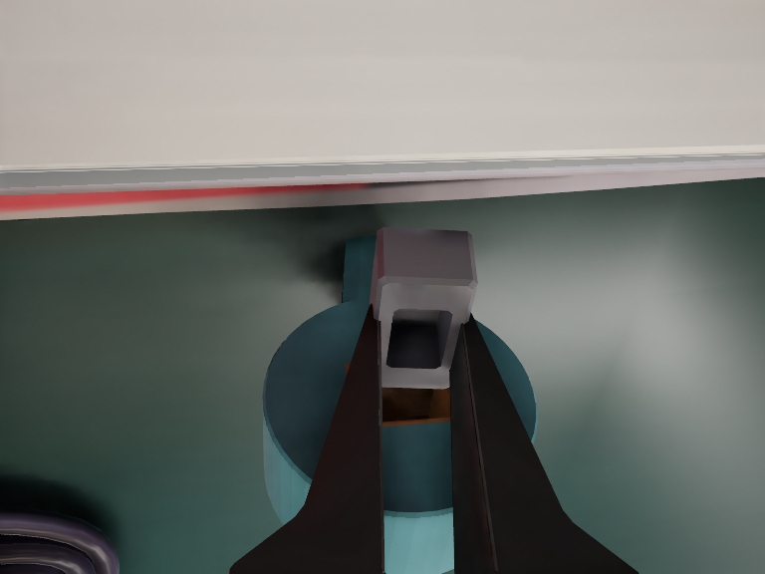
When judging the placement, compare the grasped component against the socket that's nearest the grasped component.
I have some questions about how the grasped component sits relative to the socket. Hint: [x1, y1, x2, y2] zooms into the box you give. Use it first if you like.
[190, 180, 560, 550]
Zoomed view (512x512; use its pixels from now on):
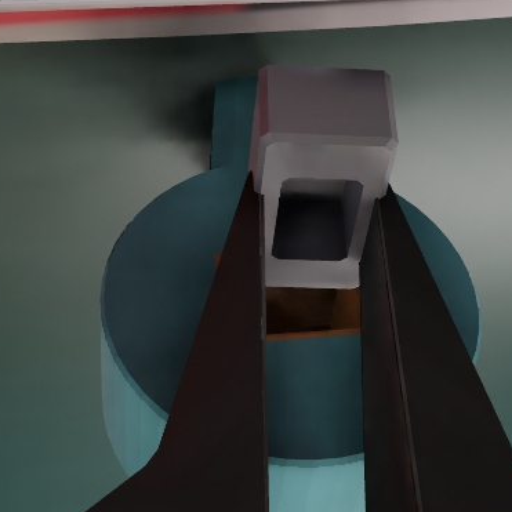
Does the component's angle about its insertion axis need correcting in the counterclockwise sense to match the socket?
Yes.
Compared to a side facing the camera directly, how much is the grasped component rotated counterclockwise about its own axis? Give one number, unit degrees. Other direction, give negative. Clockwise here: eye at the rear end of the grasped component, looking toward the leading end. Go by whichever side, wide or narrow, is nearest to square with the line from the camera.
10
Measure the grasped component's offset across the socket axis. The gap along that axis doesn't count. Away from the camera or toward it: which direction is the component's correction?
Away from the camera.
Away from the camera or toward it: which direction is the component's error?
Toward the camera.
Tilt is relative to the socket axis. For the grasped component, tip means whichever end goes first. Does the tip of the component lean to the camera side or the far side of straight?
It leans to the far side, by 4°.
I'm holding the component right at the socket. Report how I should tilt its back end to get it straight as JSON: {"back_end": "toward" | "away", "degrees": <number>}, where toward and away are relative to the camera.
{"back_end": "away", "degrees": 4}
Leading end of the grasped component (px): (301, 255)
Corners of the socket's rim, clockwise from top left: (224, 259), (345, 252), (364, 327), (236, 336)
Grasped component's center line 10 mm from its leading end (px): (314, 183)
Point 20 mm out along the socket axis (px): (318, 140)
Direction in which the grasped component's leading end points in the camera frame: [-0.08, 0.66, 0.75]
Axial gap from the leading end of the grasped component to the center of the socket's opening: 7.7 mm
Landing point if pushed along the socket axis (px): (292, 308)
